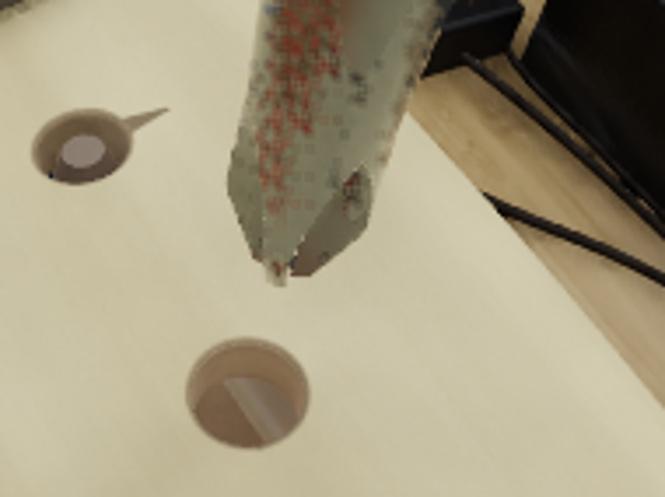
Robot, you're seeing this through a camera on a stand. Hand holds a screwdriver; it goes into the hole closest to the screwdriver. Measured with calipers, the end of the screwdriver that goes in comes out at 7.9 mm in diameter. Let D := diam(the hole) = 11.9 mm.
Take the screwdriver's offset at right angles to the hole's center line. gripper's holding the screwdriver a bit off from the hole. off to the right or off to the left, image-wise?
to the right

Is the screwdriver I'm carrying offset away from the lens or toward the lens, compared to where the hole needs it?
It's offset away from the lens.

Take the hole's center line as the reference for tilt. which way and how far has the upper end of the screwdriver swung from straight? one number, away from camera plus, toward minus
-9°

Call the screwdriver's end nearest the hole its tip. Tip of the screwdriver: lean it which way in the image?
Right

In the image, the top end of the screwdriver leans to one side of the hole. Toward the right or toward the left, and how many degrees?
Toward the right, 2°

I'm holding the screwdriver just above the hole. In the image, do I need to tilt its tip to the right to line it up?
Yes
